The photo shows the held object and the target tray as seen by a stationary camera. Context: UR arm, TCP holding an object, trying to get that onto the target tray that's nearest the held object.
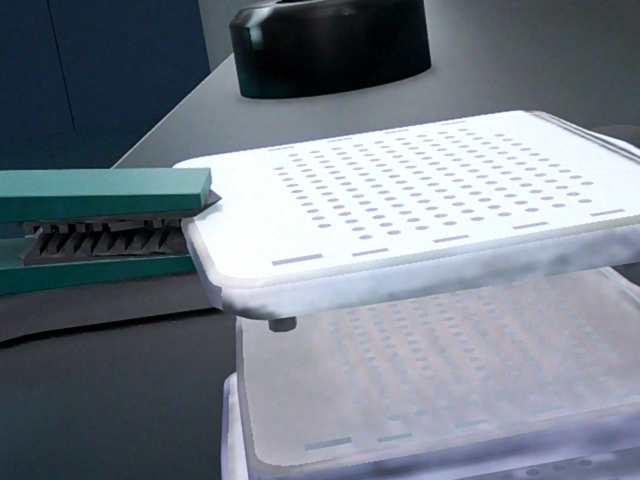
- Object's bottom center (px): [411, 244]
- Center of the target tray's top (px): [456, 340]
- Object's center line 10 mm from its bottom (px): [408, 208]
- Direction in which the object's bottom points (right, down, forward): [0.10, 0.95, 0.31]
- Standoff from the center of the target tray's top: 30.0 mm
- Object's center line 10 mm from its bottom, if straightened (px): [406, 207]
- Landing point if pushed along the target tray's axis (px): [425, 350]
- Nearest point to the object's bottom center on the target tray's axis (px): [443, 235]
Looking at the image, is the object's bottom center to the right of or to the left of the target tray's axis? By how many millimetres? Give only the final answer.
8.8 mm left
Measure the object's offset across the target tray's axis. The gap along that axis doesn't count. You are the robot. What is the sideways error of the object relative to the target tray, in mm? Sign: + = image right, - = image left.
-8.8 mm
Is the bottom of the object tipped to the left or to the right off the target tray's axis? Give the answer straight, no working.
Left
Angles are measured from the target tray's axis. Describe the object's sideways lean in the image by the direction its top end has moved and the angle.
Right, 3°
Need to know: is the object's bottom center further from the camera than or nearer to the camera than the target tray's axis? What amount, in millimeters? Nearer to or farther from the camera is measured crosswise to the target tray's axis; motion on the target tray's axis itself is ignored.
4.6 mm nearer
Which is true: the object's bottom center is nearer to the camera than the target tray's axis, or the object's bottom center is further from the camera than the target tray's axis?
Nearer
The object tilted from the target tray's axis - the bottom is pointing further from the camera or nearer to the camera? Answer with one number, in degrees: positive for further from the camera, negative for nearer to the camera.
2
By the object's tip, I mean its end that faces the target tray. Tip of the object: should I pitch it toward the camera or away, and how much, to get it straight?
Toward, 2°
